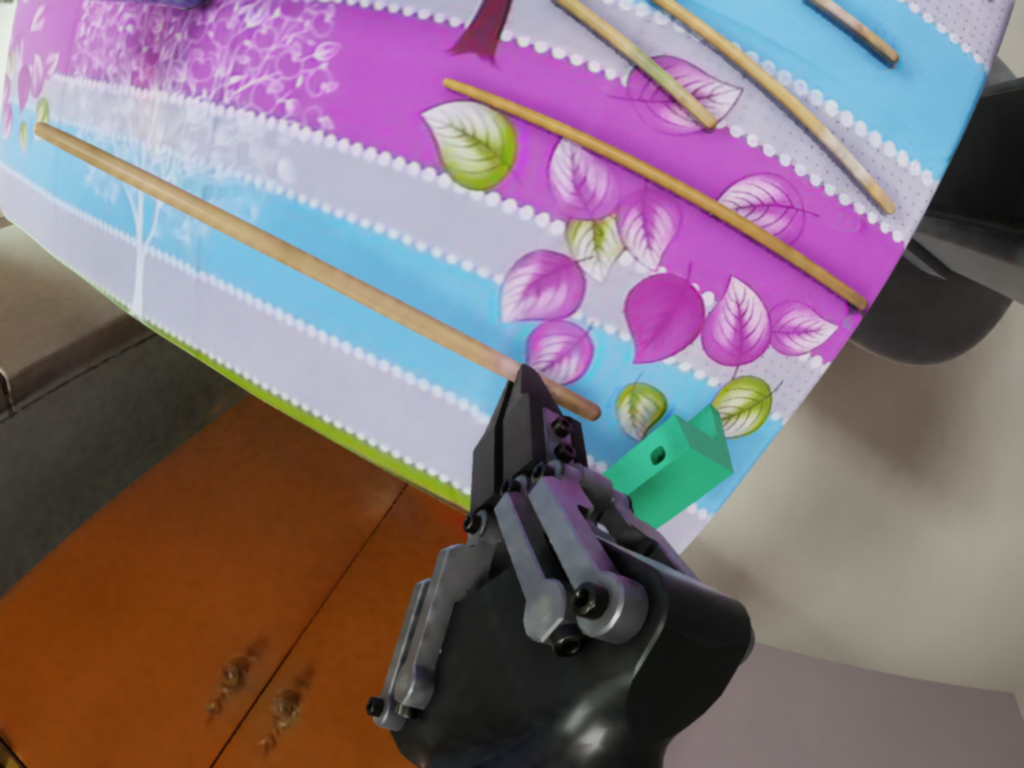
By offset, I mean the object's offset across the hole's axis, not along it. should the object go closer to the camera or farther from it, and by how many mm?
closer to the camera, 10 mm
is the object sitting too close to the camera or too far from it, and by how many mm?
too far from the camera, 10 mm
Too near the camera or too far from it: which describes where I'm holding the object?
Too far from it.
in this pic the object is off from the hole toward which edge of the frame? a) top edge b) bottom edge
a
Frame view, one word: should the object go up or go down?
down
